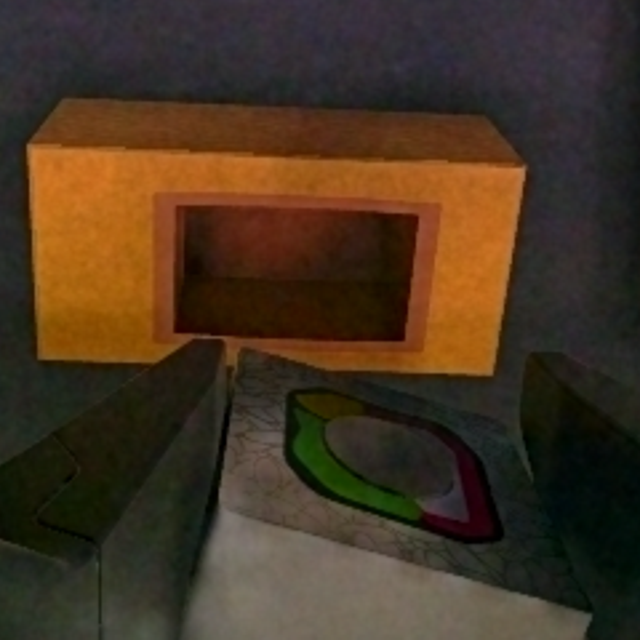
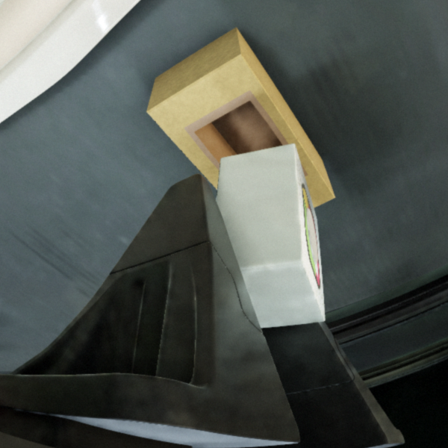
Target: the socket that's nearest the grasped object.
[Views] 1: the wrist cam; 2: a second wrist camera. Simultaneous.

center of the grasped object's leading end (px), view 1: (349, 450)
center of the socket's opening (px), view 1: (293, 275)
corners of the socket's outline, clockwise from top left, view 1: (175, 202), (419, 212), (404, 343), (173, 335)
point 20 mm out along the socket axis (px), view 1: (298, 337)
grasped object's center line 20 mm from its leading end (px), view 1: (359, 541)
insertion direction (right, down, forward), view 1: [-0.01, -0.34, 0.94]
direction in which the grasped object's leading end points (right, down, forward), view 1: [0.03, -0.19, 0.98]
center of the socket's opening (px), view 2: (249, 153)
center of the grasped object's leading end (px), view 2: (273, 190)
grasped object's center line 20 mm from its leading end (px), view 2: (274, 245)
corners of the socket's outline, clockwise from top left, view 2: (193, 132), (250, 99), (300, 171), (248, 197)
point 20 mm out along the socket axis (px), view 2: (254, 187)
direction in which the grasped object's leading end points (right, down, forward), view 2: [0.06, -0.67, 0.74]
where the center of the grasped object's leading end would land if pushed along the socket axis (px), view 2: (261, 129)
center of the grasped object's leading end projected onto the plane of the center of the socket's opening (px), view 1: (329, 324)

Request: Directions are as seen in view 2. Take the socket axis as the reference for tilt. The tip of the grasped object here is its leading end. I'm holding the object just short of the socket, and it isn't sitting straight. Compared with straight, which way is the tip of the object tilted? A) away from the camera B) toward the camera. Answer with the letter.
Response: B

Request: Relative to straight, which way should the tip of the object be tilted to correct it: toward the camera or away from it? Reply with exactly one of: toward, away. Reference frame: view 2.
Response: away

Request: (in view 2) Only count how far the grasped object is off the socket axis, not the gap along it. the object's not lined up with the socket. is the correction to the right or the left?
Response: to the left

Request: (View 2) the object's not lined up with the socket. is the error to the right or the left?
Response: to the right

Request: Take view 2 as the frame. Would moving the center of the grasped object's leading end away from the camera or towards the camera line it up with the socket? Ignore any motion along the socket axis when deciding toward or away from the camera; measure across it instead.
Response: away

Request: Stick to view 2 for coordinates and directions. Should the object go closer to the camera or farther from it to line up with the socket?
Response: Farther

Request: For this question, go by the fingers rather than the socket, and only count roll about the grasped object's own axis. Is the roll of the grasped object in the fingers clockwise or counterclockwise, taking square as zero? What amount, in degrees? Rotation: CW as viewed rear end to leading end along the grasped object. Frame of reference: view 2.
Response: 14.8° clockwise

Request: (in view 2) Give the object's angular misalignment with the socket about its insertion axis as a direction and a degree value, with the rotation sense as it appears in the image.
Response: clockwise 13.7 deg

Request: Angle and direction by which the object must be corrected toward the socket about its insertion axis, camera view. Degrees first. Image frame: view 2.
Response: 13.7° counterclockwise

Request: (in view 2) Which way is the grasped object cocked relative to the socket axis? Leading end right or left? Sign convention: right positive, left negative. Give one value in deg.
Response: +7.0

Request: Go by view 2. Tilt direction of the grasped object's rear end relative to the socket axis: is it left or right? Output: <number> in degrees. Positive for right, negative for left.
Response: -7.0

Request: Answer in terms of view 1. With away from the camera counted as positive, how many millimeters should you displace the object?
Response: -10.5 mm

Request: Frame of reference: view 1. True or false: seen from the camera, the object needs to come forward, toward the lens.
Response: True
